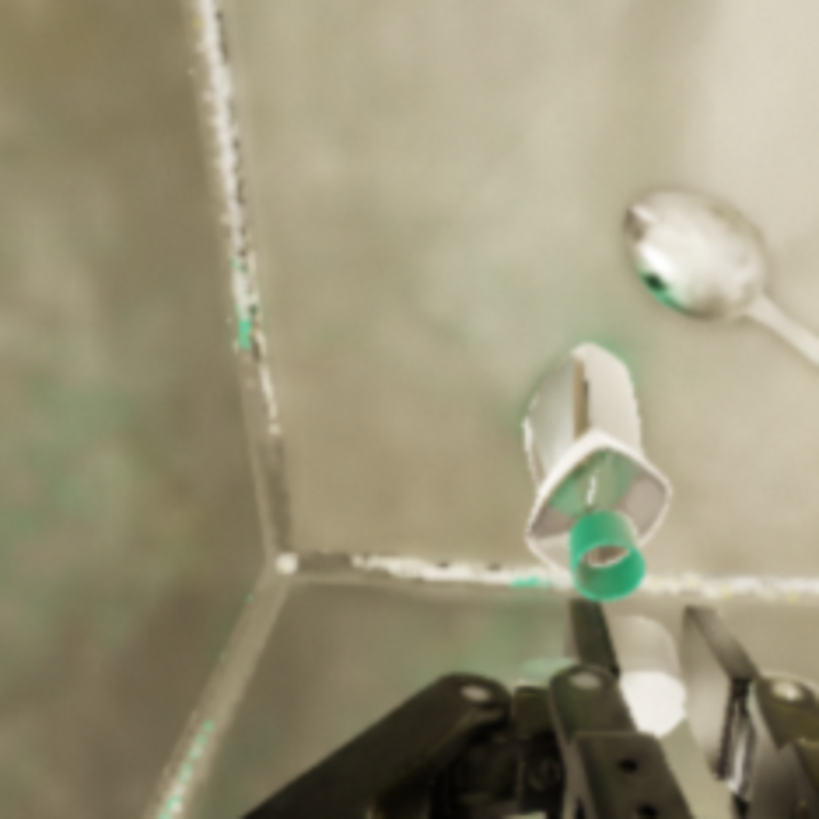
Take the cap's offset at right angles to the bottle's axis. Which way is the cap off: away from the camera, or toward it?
away
